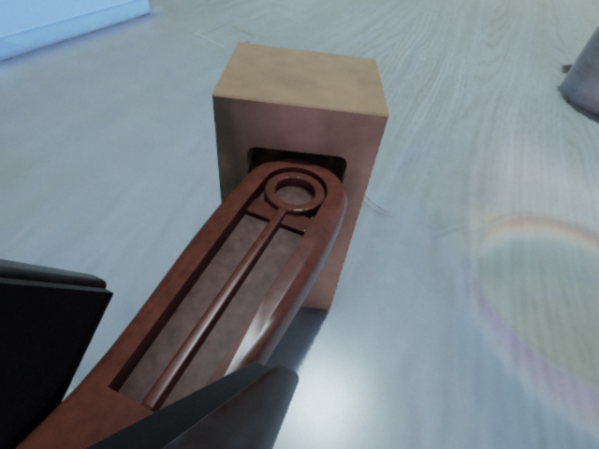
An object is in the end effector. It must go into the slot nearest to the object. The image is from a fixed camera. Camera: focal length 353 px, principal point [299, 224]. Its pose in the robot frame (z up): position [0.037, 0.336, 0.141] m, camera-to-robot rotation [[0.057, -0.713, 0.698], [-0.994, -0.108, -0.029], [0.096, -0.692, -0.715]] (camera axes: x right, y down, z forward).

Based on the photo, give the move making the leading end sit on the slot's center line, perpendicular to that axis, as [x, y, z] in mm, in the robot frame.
[0.0, 5.0, 0.2]
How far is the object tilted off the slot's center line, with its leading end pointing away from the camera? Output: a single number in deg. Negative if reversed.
+1.2
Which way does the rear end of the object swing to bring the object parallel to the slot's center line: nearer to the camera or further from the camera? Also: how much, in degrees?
1.2 deg further
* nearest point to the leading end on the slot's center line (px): [295, 171]
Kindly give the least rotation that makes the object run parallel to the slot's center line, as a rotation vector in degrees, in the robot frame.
[0, 0, 20]
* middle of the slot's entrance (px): [296, 168]
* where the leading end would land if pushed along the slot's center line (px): [312, 171]
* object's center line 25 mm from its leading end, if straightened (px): [309, 236]
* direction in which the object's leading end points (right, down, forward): [0.39, -0.63, 0.67]
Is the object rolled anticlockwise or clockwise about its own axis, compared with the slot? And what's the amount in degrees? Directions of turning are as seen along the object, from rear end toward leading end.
0.5 deg clockwise
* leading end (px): [312, 174]
